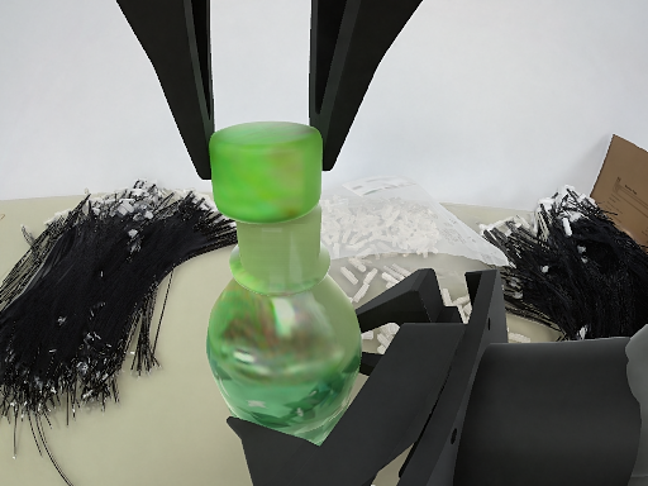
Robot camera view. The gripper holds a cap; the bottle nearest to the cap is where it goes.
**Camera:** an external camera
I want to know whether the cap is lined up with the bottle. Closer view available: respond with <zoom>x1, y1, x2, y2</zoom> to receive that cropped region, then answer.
<zoom>170, 110, 360, 300</zoom>
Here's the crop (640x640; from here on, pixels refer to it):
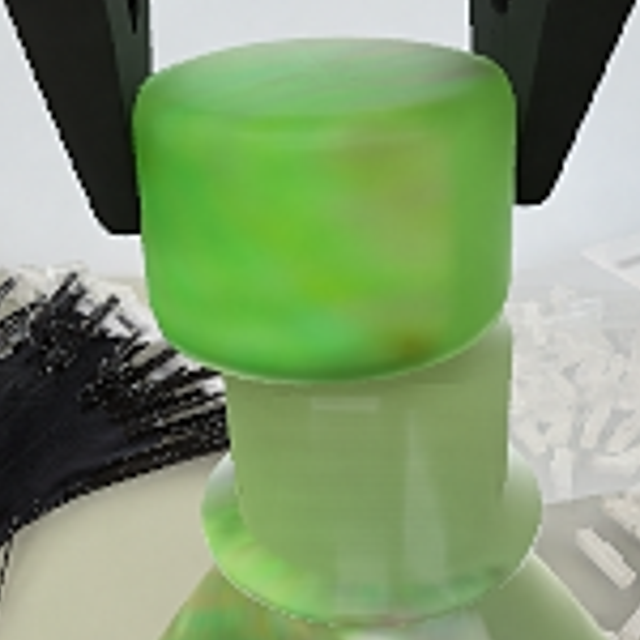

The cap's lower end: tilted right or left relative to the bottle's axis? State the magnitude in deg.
right, 1°

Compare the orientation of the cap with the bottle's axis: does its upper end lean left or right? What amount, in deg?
left, 1°

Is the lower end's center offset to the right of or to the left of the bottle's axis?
left

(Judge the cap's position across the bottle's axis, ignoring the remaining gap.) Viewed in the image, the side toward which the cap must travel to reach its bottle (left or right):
Right

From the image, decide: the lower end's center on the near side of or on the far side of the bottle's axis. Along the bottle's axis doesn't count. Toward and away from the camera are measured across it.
far side

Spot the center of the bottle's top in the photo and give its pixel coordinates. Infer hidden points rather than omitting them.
(366, 330)

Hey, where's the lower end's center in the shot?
(330, 292)

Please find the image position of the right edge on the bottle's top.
(513, 328)

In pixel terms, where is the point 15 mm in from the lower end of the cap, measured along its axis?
(324, 120)

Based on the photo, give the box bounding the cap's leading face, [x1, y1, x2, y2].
[151, 223, 508, 386]

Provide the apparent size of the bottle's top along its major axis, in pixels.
293 px

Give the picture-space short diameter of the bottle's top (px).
143 px

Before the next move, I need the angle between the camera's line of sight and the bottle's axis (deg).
61°

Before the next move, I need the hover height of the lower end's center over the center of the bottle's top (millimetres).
2 mm

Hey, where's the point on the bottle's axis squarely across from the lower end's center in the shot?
(366, 310)

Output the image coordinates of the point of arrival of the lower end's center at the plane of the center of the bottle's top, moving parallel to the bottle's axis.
(330, 312)

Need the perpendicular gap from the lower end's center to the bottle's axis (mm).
5 mm
